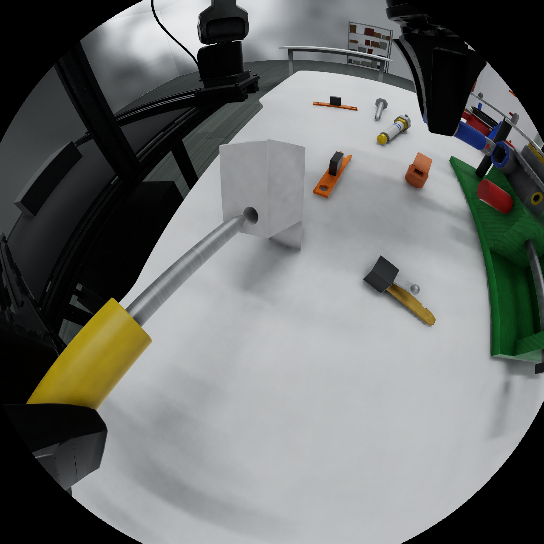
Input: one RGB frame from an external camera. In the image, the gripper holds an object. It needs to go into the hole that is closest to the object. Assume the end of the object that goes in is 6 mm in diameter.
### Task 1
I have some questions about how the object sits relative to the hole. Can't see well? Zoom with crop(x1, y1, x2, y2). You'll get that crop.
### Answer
crop(150, 180, 270, 300)
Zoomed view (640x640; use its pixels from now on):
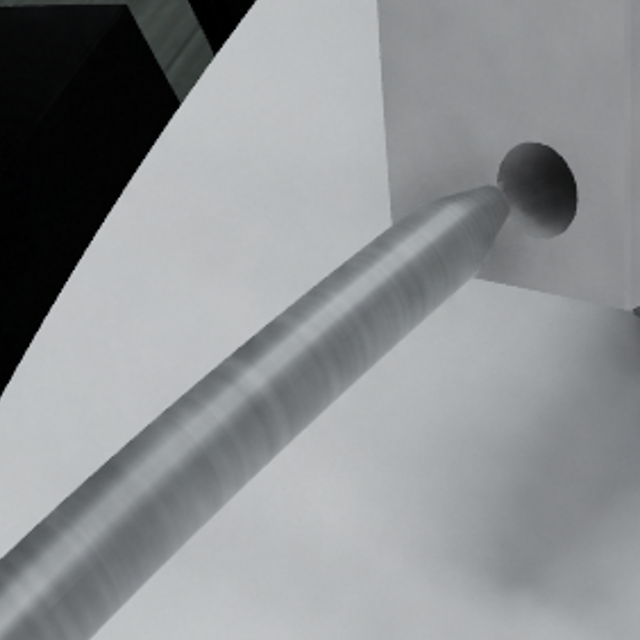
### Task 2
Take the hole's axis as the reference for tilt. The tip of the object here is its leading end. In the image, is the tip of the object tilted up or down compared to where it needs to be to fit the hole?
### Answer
up
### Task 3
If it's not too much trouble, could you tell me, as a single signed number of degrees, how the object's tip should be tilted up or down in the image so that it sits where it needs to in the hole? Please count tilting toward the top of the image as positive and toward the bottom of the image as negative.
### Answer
-13.5°
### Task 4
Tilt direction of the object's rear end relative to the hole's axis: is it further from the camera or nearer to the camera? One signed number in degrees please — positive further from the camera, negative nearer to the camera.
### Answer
2.3
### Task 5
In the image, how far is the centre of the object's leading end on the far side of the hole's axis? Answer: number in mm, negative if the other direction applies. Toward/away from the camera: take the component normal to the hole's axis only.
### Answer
-1.8
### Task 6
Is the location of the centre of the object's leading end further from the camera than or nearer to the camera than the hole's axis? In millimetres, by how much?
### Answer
1.8 mm nearer
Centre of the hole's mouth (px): [536, 190]
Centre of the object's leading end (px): [496, 200]
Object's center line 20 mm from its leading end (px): [304, 359]
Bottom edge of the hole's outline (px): [553, 238]
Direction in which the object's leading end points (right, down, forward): [0.47, -0.62, 0.63]
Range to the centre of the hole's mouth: 8.4 cm
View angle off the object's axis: 45.8°
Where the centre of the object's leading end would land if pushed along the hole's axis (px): [553, 180]
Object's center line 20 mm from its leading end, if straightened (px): [275, 285]
